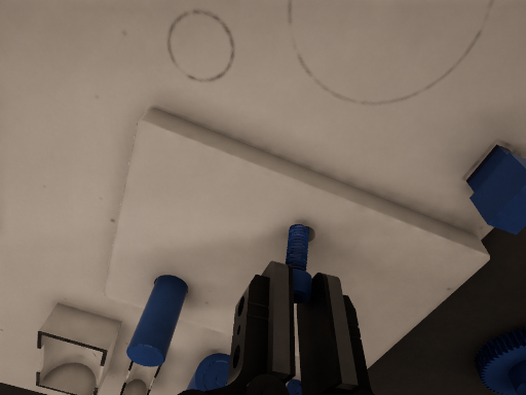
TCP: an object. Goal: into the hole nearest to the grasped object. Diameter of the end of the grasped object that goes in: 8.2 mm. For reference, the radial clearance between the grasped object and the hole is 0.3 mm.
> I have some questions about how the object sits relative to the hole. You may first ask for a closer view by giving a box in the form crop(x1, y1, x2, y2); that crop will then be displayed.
crop(230, 180, 380, 330)
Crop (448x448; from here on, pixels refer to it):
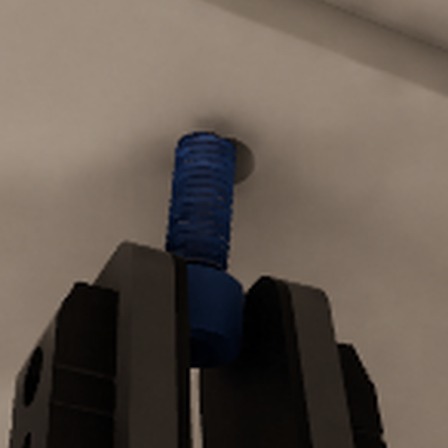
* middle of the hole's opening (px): (222, 163)
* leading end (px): (206, 146)
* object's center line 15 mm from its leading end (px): (197, 246)
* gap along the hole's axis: 3.1 mm
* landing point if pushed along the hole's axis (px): (206, 131)
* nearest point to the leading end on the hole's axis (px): (222, 177)

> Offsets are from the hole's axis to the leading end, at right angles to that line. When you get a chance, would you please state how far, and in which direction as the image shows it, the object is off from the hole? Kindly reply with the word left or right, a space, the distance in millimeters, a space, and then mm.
left 2.1 mm

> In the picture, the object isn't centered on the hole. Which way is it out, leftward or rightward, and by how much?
Leftward, 2.1 mm

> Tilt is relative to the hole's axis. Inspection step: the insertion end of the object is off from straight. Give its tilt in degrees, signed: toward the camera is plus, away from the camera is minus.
17°

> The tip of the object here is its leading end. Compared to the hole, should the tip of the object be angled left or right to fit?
Left.

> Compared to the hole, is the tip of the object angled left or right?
Right.

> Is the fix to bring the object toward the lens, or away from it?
Away from the lens, 5.7 mm.

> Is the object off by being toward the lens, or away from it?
Toward the lens, 5.7 mm.

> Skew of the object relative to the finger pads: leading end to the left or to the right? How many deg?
3° right
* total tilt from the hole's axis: 18°
